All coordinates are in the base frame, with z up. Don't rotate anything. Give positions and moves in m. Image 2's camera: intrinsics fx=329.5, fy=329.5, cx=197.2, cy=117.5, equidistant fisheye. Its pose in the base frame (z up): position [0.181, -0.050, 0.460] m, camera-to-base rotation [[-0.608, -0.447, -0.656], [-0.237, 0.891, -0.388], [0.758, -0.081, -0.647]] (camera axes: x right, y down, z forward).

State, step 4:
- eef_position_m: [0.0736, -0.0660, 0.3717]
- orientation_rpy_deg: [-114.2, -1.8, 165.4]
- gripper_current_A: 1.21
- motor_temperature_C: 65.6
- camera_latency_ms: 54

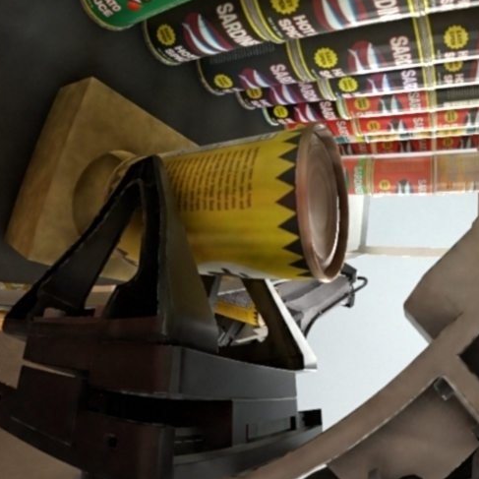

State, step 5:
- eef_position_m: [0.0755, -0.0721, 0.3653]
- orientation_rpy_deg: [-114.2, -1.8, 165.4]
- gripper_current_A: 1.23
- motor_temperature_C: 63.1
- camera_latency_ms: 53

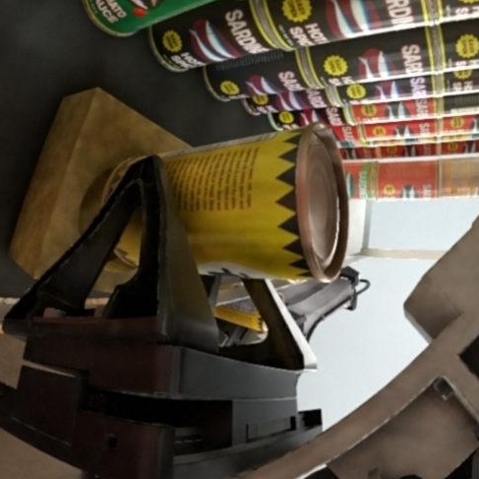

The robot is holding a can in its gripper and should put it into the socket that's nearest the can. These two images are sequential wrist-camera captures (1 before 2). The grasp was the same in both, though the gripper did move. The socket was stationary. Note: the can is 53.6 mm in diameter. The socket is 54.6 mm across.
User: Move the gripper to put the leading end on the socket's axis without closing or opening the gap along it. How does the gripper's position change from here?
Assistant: [0.0027, 0.0059, 0.0000]
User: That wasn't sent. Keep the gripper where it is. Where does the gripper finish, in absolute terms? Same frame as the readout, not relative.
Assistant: [0.0755, -0.0721, 0.3653]
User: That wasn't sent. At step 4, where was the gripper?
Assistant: [0.0736, -0.0660, 0.3717]
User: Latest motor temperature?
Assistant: 63.1 C
